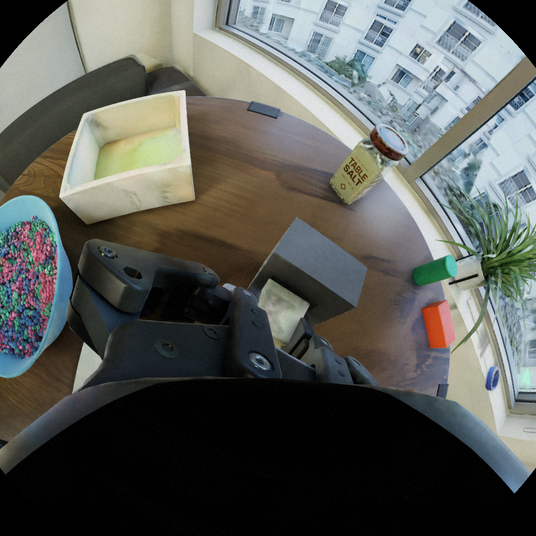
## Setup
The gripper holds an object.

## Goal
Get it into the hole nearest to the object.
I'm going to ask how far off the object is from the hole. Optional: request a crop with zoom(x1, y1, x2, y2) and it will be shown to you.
zoom(230, 230, 340, 340)
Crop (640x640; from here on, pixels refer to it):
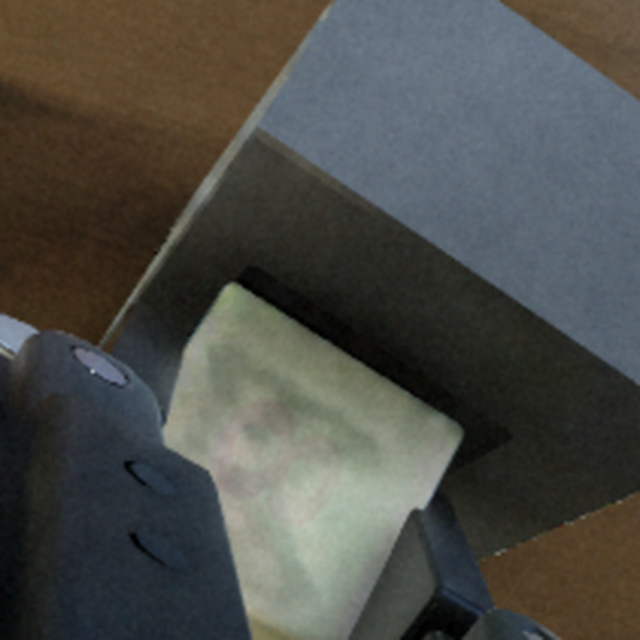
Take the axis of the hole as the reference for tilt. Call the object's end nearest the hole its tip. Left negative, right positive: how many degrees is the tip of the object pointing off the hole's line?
2°
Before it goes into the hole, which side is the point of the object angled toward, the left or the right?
It's angled toward the right.
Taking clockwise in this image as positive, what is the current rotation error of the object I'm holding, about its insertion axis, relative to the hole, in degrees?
-5°
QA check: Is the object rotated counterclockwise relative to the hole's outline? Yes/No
Yes
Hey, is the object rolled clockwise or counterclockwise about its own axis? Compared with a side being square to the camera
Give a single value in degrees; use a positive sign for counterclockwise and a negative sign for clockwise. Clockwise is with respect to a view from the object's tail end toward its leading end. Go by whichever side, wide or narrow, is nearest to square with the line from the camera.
-5
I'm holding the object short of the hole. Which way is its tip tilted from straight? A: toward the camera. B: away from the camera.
A
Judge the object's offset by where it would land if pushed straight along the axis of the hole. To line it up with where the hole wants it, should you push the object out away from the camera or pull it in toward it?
Push out
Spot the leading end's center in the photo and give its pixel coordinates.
[309, 398]
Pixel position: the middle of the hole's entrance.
[324, 401]
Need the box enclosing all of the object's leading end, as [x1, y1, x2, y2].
[172, 274, 471, 499]
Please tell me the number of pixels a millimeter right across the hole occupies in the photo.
8.4
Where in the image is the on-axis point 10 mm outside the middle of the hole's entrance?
[287, 469]
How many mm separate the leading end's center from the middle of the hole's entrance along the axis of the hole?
3.0 mm
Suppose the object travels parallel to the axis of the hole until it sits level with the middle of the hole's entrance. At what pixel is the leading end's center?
[320, 377]
